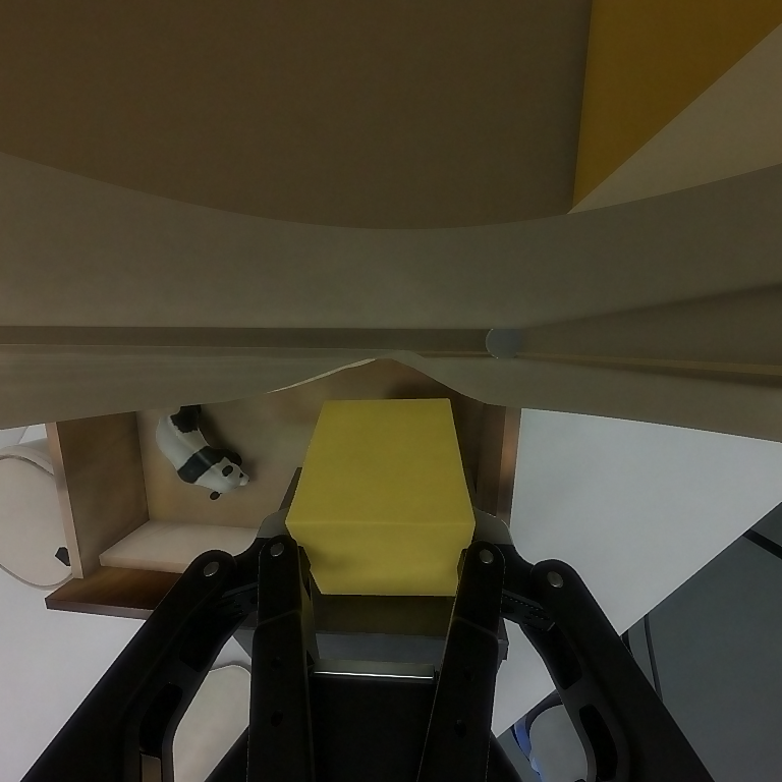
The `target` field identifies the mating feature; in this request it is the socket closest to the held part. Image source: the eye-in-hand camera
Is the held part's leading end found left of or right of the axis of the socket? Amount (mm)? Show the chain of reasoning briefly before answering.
Leading end at [390, 527], socket at [385, 529]
Gap along the axis ≈ 2.9 mm
Pushed straight in, it lands at [390, 531]
Its miss has a component of 4.7 px right
Scale that way ≈ 1.93 px/mm
Offset = 4.7 / 1.93 = 2.4 mm
Final answer: Right, 2.4 mm
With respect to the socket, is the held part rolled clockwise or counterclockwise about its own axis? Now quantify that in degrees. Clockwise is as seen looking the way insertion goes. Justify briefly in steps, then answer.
Across its leading end, its midline runs from [333, 527] to [448, 527]
Matched to the socket, that would run from [333, 525] to [448, 529]
So it's rolled about 2° counterclockwise
Final answer: Counterclockwise, 2 degrees
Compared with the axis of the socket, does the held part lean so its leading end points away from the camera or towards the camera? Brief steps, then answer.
If it were straight, the held part would be seen about 33° from end-on
It's seen about 28° from end-on
Its back end leans 33 - 28 = 5° towards the camera, so its leading end points away from the camera
Final answer: Away
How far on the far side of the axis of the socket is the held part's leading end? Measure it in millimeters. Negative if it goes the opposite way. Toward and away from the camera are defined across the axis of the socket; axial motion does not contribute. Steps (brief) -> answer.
Leading end at [390, 527], socket at [385, 529]
Gap along the axis ≈ 2.9 mm
Pushed straight in, it lands at [390, 531]
Its miss has a component of 1.7 px towards the camera
Scale that way ≈ 1.78 px/mm
Offset = 1.7 / 1.78 = 1.0 mm
Final answer: -1.0
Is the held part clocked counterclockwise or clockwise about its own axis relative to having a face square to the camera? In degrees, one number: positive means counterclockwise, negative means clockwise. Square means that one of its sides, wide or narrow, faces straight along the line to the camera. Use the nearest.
-7
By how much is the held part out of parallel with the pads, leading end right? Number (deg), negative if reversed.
2
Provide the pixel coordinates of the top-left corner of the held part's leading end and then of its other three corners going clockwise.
[342, 477], [442, 477], [457, 597], [320, 595]
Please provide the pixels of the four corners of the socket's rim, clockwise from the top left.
[340, 481], [440, 482], [453, 600], [310, 594]
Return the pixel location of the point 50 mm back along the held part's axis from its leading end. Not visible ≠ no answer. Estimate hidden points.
[384, 465]
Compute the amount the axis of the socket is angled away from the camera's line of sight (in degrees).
33 degrees
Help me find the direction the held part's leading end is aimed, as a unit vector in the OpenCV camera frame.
[0.05, 0.79, 0.61]
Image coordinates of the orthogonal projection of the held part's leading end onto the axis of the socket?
[385, 526]
